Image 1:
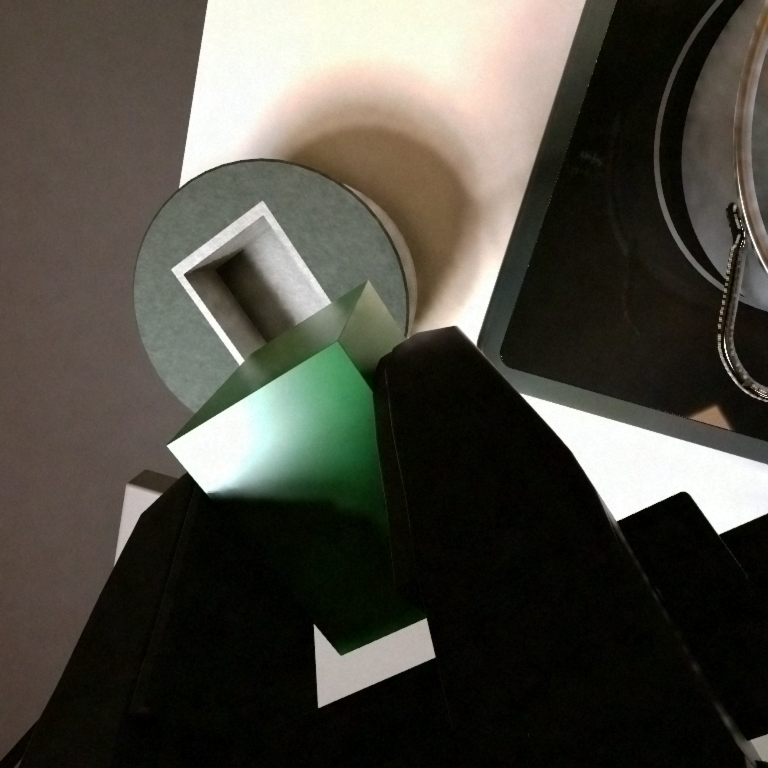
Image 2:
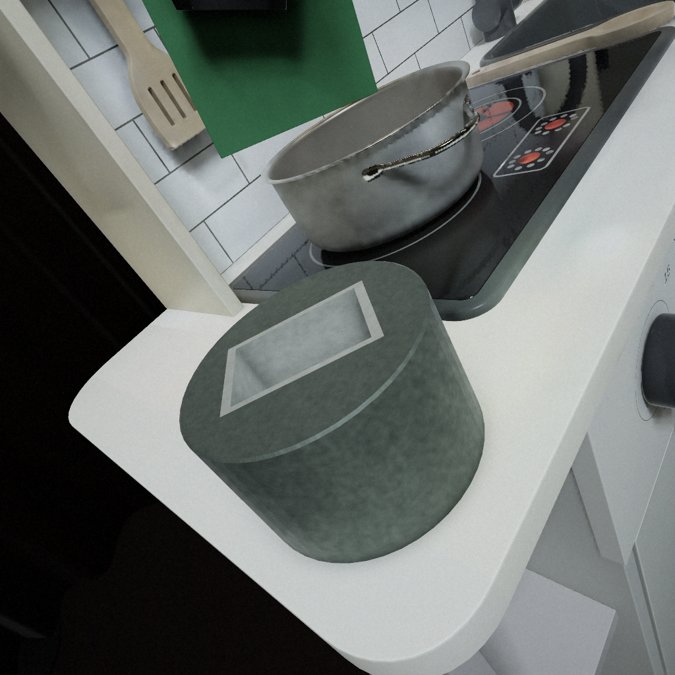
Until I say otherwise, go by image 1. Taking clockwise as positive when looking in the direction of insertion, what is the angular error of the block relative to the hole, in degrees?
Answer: 1.5°
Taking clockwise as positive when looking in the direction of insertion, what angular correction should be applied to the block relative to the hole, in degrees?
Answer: -1.5°
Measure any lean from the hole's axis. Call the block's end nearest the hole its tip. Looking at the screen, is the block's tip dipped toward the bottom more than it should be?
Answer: No
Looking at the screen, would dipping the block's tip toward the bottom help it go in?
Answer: Yes
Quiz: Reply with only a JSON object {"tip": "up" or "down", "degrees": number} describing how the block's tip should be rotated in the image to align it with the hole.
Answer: {"tip": "down", "degrees": 6.4}
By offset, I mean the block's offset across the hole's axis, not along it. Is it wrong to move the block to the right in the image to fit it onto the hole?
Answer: Yes
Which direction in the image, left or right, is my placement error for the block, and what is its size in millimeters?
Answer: Right, 33 mm
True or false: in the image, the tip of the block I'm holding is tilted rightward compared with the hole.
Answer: False
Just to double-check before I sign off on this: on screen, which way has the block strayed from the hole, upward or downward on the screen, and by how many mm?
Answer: Downward, 11 mm
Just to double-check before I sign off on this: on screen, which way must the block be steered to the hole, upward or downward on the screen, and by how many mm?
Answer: Upward, 11 mm
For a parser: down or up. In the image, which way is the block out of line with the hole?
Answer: down
